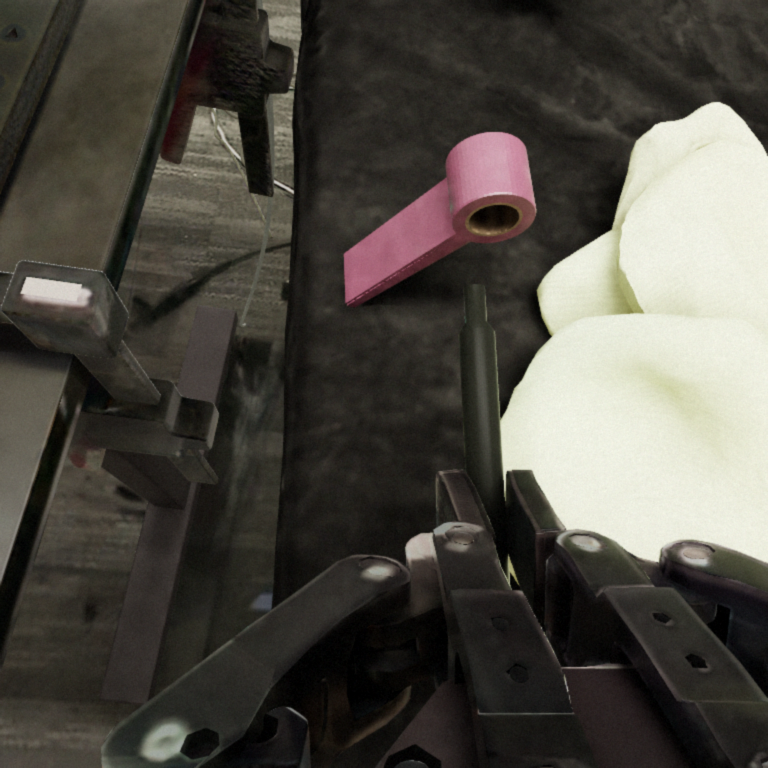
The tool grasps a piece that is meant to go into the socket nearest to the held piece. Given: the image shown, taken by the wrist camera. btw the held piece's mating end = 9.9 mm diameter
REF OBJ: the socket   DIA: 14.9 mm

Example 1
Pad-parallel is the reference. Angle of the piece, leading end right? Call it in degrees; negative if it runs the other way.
1
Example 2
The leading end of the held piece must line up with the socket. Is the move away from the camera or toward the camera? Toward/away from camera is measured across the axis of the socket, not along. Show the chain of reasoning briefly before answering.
Leading end at (474, 287), socket at (493, 220)
Gap along the axis ≈ 24.0 mm
Pushed straight in, it lands at (465, 214)
Its miss has a component of 9.9 px toward the camera
Scale that way ≈ 1.96 px/mm
Offset = 9.9 / 1.96 = 5.1 mm
Answer: Away
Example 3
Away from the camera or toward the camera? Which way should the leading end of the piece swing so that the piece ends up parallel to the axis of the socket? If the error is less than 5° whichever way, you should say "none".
Away
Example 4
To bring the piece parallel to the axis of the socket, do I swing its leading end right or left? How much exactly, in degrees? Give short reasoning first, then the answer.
Leading end at (474, 287)
50 mm back along its center line: (483, 468)
If it were straight, that would be at (494, 462)
The difference has a component of 12.5 px left
At about 3.9 px/mm, that's 12.5 / 3.9 = 3.2 mm
Its rear end leans asin(3.2 / 50) = 4° that way, so its leading end points right
Answer: Left, 4°
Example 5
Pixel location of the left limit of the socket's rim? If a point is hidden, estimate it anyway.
(468, 224)
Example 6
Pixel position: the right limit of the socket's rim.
(519, 215)
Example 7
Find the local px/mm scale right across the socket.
3.4
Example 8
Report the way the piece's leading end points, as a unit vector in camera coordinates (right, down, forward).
[-0.03, -0.99, 0.16]
